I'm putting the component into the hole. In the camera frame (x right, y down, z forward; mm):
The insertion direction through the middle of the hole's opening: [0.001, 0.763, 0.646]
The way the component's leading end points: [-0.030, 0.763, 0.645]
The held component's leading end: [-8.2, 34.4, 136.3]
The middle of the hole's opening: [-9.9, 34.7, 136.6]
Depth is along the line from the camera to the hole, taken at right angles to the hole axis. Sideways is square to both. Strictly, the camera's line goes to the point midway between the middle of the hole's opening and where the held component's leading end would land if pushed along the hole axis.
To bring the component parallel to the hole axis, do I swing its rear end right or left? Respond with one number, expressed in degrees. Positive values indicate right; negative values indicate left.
-2

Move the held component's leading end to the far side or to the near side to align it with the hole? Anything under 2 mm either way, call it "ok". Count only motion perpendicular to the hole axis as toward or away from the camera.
ok

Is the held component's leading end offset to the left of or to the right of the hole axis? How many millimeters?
2 mm right
